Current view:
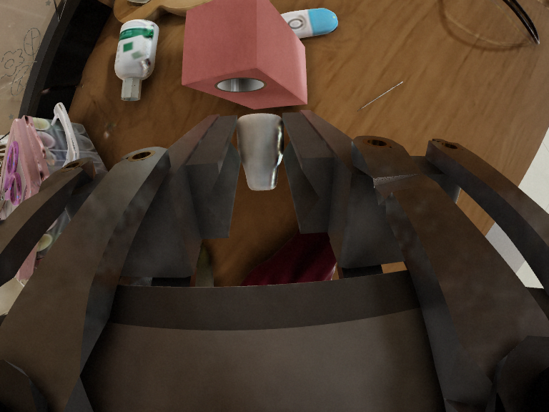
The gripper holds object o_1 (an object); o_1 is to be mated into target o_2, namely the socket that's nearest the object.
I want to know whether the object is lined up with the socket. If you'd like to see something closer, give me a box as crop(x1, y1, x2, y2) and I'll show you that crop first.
crop(140, 20, 360, 240)
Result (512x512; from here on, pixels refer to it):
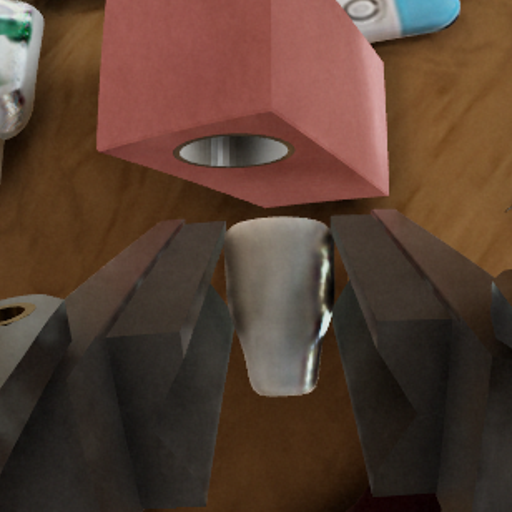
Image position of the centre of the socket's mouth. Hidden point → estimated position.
(233, 152)
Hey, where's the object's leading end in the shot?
(278, 227)
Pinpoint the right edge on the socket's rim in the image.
(287, 151)
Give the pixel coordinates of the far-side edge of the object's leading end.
(276, 239)
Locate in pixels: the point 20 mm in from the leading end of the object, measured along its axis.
(280, 337)
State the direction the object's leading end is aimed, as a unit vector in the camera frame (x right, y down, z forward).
[-0.02, -0.99, -0.10]
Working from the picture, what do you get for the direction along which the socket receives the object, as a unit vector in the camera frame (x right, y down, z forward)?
[-0.02, -0.99, -0.17]
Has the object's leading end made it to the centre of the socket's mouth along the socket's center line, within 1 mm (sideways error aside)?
No
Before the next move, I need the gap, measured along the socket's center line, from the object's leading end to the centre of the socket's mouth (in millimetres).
16.5
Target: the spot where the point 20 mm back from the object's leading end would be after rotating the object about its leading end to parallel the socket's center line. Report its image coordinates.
(280, 337)
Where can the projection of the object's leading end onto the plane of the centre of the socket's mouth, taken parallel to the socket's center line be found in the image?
(276, 141)
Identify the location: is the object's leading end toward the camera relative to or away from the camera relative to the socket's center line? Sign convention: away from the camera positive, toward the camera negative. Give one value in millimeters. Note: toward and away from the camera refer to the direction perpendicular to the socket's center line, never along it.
-6.3
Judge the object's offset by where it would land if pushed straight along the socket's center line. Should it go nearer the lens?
No
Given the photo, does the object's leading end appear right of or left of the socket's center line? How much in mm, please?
8.0 mm right
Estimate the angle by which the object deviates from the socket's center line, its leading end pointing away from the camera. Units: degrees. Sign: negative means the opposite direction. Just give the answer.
4
